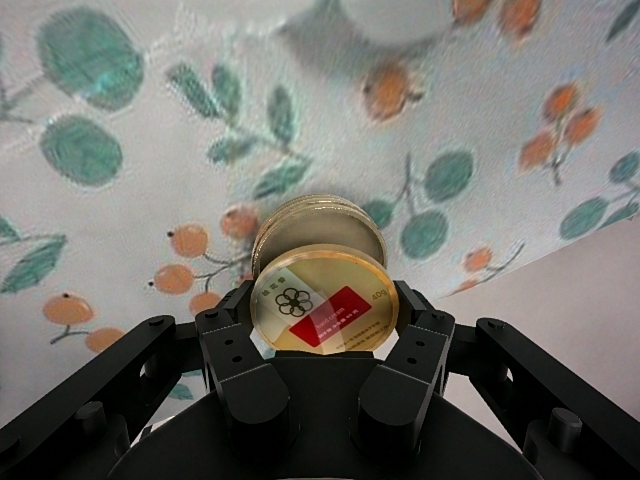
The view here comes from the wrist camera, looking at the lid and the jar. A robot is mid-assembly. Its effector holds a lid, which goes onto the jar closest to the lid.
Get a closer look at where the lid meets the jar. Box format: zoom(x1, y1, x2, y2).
zoom(150, 130, 450, 430)
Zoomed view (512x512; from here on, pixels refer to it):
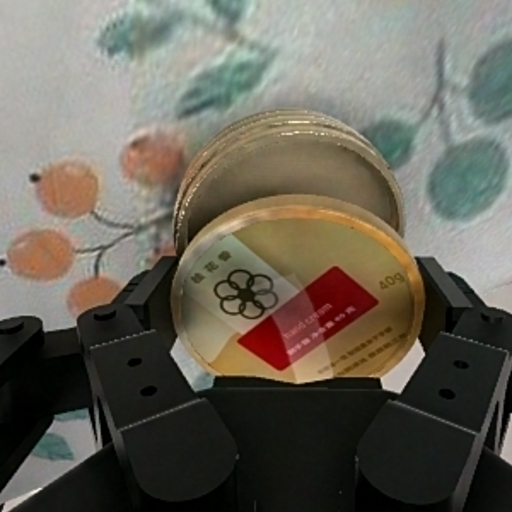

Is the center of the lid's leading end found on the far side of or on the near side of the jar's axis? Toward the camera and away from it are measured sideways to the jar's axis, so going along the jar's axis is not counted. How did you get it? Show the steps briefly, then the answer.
Leading end at x=297, y=300, jar at x=296, y=242
Gap along the axis ≈ 8.4 mm
Pushed straight on, it lands at x=292, y=283
Its miss has a component of 37.4 px to the far side
Scale that way ≈ 2.56 px/mm
Offset = 37.4 / 2.56 = 14.6 mm
Answer: far side

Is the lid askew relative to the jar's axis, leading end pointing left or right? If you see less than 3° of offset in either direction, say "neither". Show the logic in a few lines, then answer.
Leading end at x=297, y=300
10 mm back along its center line: x=297, y=324
If it were straight, that would be at x=304, y=323
The difference has a component of 6.9 px left
At about 3.5 px/mm, that's 6.9 / 3.5 = 2.0 mm
Its back end leans asin(2.0 / 10) = 12° that way, so its leading end points right
Answer: right

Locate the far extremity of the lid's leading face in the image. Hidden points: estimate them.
x=324, y=380

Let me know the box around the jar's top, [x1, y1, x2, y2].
[176, 131, 405, 331]

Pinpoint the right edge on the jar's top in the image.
x=405, y=205

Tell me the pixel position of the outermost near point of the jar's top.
x=262, y=137

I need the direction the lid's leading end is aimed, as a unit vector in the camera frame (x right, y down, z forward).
[0.01, -0.47, 0.88]
